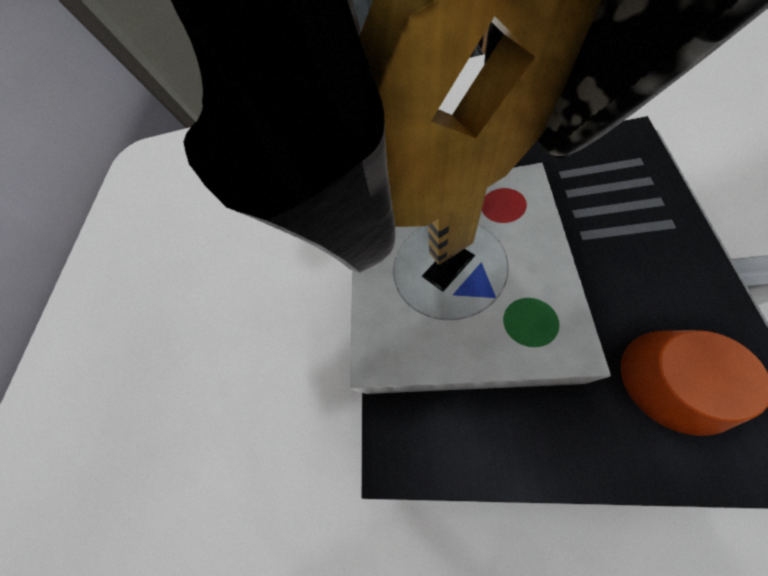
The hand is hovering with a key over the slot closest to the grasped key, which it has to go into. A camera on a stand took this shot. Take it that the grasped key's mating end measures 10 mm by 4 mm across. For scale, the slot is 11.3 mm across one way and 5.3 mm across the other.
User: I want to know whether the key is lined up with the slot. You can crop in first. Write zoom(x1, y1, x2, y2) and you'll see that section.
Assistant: zoom(370, 120, 580, 330)
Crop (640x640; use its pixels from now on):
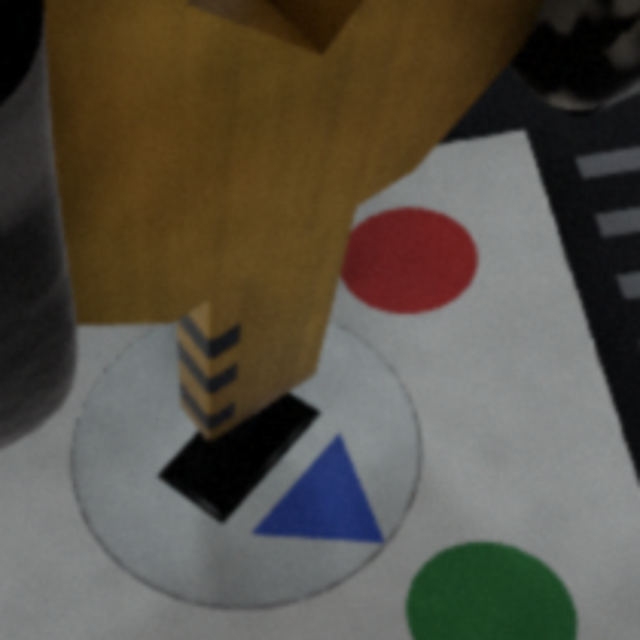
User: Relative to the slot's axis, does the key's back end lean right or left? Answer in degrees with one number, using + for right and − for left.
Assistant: +3
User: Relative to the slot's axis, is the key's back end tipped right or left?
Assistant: Right
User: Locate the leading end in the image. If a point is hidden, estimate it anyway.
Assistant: x=246, y=405
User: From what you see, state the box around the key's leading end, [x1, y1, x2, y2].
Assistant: [188, 361, 305, 449]
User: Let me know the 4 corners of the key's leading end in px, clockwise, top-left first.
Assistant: x=188, y=420, x=282, y=361, x=305, y=388, x=210, y=449
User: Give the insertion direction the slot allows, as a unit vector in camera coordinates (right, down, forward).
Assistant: [0.22, 0.40, 0.89]
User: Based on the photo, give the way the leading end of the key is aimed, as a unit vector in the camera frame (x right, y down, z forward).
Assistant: [0.16, 0.32, 0.93]
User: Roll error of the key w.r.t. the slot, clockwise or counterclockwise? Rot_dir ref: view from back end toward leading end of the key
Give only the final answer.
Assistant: Clockwise
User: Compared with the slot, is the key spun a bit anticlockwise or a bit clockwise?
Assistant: clockwise
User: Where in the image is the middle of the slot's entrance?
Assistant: x=238, y=444
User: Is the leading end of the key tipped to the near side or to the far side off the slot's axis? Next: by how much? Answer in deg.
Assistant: 5 deg to the far side
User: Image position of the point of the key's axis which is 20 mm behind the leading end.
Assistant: x=261, y=260
